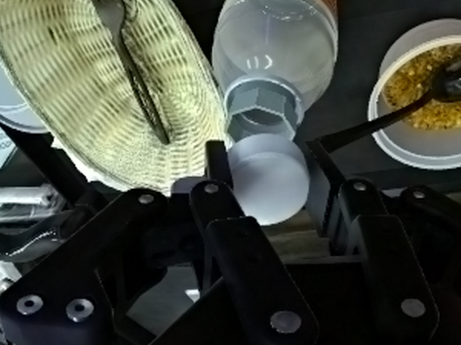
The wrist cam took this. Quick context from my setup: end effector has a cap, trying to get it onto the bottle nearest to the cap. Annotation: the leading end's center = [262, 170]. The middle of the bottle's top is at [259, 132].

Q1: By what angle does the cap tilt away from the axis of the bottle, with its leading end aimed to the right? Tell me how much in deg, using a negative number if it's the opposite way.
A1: -10.7

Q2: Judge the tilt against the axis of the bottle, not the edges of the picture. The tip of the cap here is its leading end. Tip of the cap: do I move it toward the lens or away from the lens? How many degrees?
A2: Toward the lens, 16.5°

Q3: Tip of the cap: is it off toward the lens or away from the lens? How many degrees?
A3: Away from the lens, 16.5°

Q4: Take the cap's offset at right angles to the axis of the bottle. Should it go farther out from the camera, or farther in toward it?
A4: Farther in toward the camera, 10.0 mm.

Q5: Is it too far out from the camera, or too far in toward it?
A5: Too far out from the camera, 10.0 mm.

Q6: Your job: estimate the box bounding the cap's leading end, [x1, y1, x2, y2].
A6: [219, 133, 305, 204]

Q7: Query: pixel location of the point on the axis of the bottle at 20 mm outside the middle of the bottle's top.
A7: [251, 172]

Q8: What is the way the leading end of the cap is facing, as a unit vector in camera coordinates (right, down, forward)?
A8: [0.09, -0.47, 0.88]

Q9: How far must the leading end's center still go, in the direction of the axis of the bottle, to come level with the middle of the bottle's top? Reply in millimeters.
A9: 10.2 mm

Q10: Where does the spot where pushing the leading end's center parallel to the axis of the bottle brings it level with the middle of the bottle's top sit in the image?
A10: [266, 151]

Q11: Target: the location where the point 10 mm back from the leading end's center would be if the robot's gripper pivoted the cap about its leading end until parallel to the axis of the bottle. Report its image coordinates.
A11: [259, 191]
